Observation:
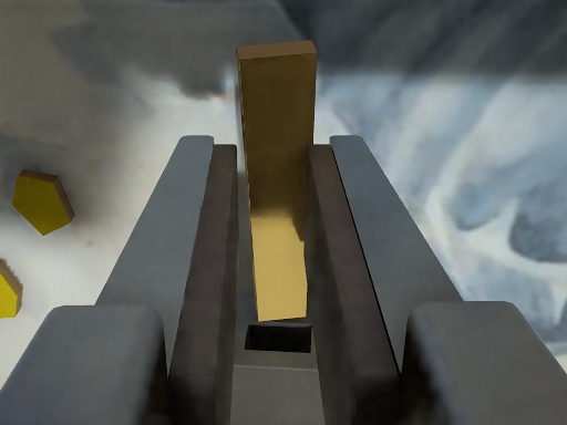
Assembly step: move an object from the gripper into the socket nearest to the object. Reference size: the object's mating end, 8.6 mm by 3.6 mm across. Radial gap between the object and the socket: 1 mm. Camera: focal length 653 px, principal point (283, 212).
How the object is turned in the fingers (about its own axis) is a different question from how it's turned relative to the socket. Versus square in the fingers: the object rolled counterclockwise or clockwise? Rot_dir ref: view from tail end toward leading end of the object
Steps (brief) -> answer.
Across its leading end, its midline runs from (256, 314) to (303, 308)
Square in the fingers, that would run from (256, 312) to (304, 311)
So it's rolled about 8° counterclockwise
=> Counterclockwise
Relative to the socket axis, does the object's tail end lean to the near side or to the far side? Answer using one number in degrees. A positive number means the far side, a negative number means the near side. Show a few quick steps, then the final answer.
Leading end at (280, 311)
30 mm back along its center line: (278, 160)
If it were straight, that would be at (276, 180)
The difference has a component of 21.6 px to the far side
At about 5.08 px/mm, that's 21.6 / 5.08 = 4.3 mm
Its tail end leans asin(4.3 / 30) = 8° that way, so its leading end points to the near side
=> 8
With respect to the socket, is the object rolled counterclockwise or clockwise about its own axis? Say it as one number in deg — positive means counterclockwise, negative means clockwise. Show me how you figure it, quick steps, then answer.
Across its leading end, its midline runs from (256, 314) to (303, 308)
Matched to the socket, that would run from (256, 310) to (304, 312)
So it's rolled about 14° counterclockwise
=> 14
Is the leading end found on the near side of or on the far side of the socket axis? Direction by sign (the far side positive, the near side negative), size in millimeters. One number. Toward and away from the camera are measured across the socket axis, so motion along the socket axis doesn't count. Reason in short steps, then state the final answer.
Leading end at (280, 311), socket at (278, 336)
Gap along the axis ≈ 0.6 mm
Pushed straight in, it lands at (280, 313)
Its miss has a component of 22.5 px to the far side
Scale that way ≈ 5.17 px/mm
Offset = 22.5 / 5.17 = 4.4 mm
=> 4.4
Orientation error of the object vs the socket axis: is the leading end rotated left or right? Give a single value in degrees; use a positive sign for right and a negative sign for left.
-1
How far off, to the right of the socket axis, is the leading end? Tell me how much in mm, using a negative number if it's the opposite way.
0.4
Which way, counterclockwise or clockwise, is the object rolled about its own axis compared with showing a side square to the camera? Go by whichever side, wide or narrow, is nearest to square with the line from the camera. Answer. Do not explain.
Counterclockwise
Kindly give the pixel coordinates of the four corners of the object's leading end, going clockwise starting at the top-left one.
(255, 306), (301, 300), (305, 316), (258, 322)
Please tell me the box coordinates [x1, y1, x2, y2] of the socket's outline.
[244, 320, 312, 353]
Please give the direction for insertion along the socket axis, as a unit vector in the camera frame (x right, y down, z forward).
[0.01, 0.69, 0.73]
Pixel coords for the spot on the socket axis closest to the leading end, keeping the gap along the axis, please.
(278, 334)
